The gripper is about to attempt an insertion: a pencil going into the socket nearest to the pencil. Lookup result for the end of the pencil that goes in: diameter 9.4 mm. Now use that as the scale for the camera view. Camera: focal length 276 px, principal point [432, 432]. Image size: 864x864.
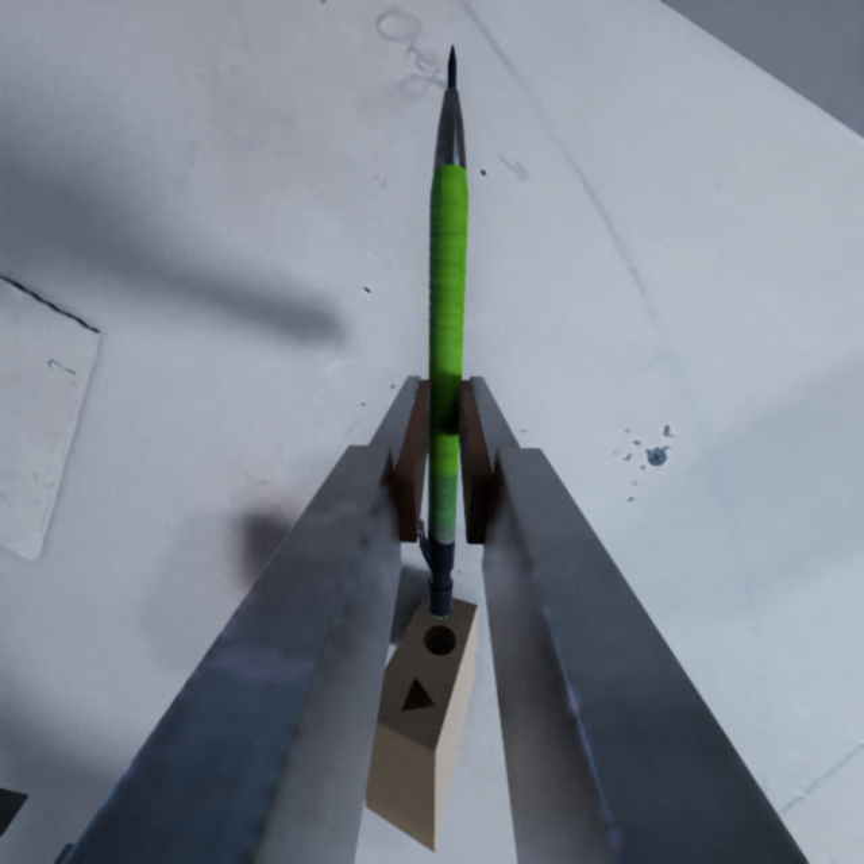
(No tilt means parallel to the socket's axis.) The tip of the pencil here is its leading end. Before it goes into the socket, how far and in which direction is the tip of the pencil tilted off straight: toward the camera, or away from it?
5.6° away from the camera

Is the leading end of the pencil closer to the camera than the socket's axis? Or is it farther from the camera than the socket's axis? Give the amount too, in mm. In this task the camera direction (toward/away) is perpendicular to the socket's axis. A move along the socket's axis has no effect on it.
closer, 5.7 mm

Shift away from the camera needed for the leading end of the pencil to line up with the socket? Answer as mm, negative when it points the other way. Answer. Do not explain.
+5.7

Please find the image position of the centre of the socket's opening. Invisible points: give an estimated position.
[439, 639]

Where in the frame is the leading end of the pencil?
[440, 607]

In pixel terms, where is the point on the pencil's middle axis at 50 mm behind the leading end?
[442, 490]

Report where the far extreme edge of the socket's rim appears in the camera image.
[440, 625]

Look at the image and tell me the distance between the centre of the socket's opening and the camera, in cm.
14.4 cm

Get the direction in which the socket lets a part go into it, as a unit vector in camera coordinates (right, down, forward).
[-0.01, 0.98, 0.19]

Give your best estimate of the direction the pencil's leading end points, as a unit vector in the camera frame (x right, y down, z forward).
[-0.01, 0.96, 0.29]

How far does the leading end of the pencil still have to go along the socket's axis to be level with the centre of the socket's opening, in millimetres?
20.9 mm

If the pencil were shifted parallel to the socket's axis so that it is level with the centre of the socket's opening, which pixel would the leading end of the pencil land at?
[439, 652]

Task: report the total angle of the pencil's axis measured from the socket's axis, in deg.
5.7°
